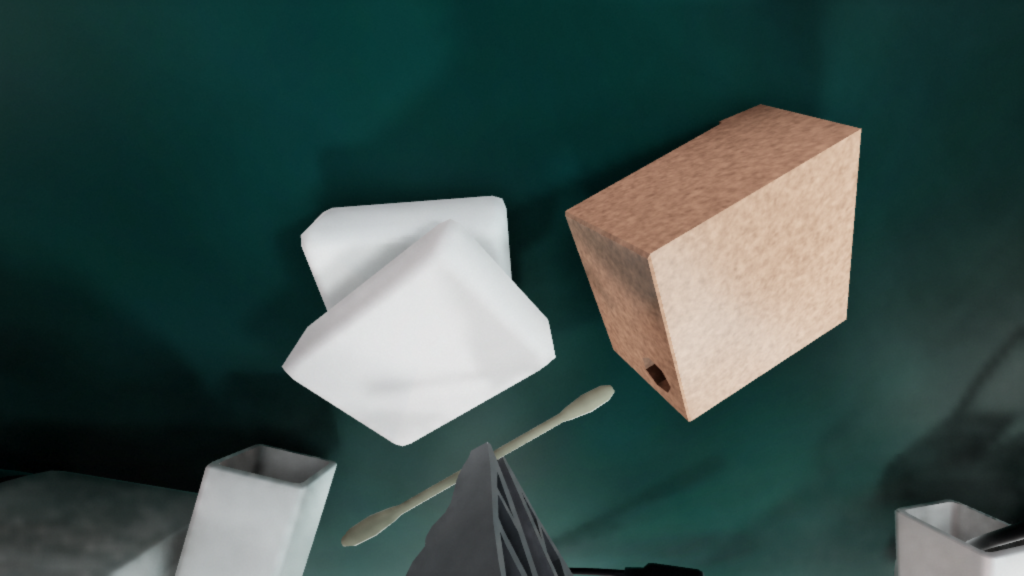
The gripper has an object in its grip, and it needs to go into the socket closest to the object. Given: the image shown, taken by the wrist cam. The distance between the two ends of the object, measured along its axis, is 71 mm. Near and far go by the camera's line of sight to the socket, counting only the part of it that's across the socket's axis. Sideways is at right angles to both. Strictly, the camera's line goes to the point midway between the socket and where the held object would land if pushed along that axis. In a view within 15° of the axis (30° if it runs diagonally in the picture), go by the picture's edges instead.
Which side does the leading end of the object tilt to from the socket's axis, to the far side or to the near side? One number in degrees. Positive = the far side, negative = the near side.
-1

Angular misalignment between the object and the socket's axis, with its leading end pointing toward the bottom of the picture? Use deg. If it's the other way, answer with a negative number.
2

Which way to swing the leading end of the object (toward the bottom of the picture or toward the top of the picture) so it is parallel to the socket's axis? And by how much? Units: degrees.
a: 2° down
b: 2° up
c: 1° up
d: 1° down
b

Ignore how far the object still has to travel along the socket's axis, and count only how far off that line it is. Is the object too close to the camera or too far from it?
Too close

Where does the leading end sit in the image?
(612, 388)

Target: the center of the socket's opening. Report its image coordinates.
(656, 374)

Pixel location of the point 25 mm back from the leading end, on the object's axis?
(521, 440)

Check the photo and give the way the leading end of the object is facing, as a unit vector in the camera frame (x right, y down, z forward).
[0.88, -0.47, 0.08]

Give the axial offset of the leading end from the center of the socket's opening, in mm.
11.7

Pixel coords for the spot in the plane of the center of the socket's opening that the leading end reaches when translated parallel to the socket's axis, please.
(652, 363)
